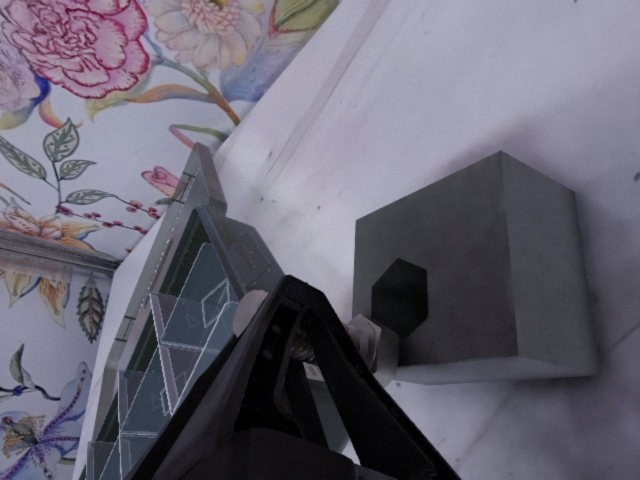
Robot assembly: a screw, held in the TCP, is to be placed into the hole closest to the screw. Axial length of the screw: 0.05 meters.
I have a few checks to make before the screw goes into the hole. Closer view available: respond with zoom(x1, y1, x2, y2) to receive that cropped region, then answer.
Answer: zoom(200, 140, 540, 480)
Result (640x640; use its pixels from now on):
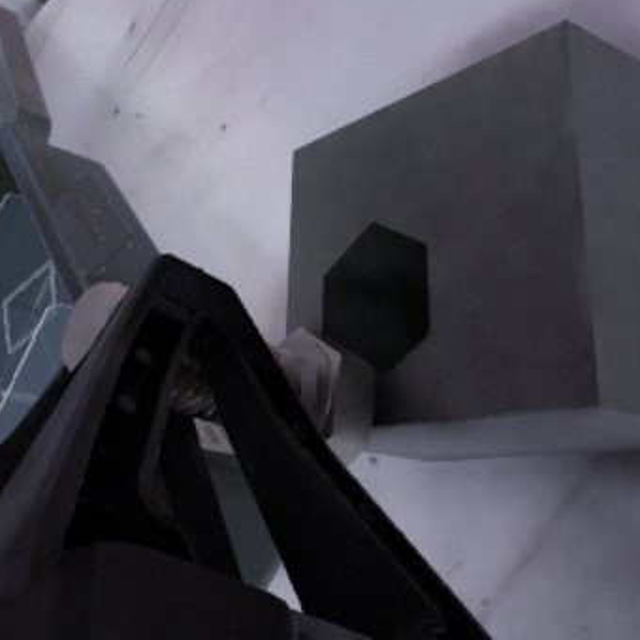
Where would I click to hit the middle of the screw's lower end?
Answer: [328, 414]
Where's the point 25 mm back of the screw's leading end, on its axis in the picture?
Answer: [216, 373]
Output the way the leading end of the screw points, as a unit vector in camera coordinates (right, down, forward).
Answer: [0.78, 0.38, 0.49]
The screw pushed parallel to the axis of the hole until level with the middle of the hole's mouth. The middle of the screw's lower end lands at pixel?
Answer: [339, 416]
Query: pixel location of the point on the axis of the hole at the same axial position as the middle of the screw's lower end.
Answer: [361, 299]
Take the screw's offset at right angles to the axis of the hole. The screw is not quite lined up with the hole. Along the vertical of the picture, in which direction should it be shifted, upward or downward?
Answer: Upward
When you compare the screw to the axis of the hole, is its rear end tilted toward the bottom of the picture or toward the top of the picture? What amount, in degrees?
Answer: 7 deg up
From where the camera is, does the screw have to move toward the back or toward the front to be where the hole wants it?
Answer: front
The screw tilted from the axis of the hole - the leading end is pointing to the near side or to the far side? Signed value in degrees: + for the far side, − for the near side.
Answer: 0
